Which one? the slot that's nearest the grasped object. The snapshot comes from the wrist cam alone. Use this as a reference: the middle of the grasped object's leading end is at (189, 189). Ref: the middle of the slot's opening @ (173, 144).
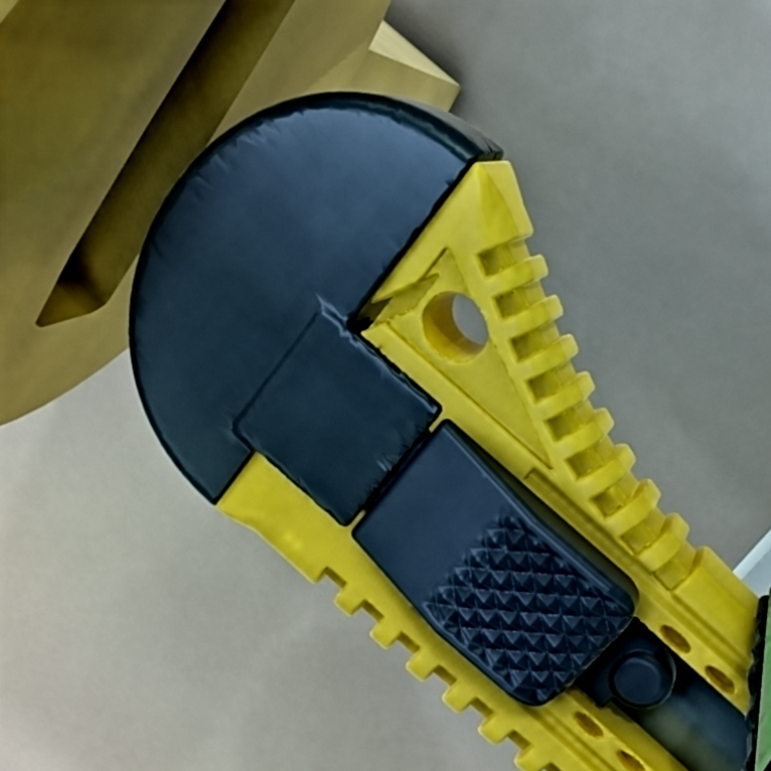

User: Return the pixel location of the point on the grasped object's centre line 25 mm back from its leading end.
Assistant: (408, 382)

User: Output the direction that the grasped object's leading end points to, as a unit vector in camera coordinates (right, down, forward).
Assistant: [-0.75, -0.66, 0.00]

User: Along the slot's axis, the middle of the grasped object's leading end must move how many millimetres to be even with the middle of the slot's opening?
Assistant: 6.7 mm

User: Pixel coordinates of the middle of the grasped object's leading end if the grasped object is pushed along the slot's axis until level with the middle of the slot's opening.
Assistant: (128, 138)

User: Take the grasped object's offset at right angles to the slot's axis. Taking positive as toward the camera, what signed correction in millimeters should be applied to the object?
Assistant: -8.8 mm

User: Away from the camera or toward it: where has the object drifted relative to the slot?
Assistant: Toward it

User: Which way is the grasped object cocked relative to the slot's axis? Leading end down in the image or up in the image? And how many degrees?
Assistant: 1.4° up

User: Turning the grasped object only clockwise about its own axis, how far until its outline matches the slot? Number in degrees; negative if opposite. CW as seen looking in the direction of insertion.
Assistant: -0.9

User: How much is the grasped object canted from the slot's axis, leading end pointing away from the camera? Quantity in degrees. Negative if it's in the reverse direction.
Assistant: 1.3

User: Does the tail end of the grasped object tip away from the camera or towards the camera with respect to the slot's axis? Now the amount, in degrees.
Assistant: 1.3° towards

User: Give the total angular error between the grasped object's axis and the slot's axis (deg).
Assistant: 1.8
